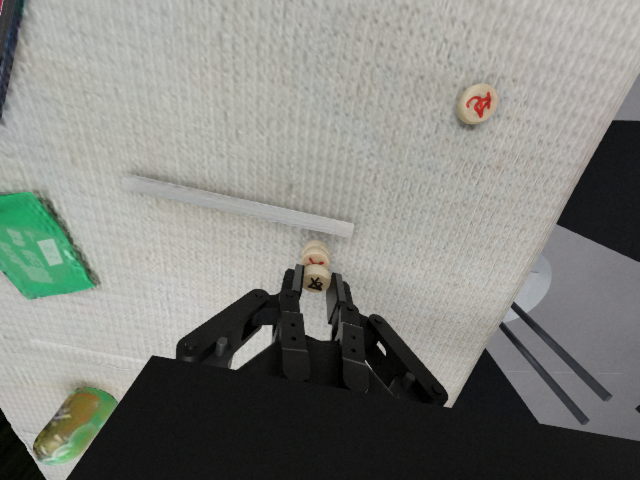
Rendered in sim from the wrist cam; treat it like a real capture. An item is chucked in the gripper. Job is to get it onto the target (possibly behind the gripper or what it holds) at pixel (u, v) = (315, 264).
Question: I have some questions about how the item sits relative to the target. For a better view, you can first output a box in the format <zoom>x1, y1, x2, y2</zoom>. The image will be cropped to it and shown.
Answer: <zoom>270, 230, 370, 330</zoom>
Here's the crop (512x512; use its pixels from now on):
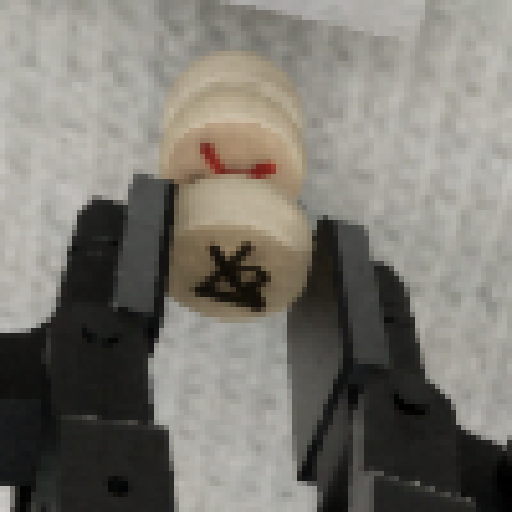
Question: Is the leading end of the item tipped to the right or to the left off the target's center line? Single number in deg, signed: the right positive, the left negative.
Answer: 3
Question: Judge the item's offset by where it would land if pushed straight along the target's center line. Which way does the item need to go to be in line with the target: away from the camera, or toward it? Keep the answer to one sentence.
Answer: It needs to go toward the camera.
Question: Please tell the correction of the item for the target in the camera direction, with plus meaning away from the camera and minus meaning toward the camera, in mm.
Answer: -3.0 mm
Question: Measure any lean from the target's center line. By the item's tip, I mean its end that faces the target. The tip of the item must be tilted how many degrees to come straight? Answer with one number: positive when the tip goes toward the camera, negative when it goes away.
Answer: -13°
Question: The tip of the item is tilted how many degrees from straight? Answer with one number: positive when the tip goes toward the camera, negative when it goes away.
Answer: +13°
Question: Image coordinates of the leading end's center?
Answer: [235, 223]
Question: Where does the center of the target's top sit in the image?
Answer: [231, 179]
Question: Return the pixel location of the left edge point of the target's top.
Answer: [160, 177]
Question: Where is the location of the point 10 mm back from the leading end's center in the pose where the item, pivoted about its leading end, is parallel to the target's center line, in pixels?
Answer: [234, 259]
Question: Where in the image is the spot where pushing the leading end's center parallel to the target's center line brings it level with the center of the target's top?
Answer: [236, 194]
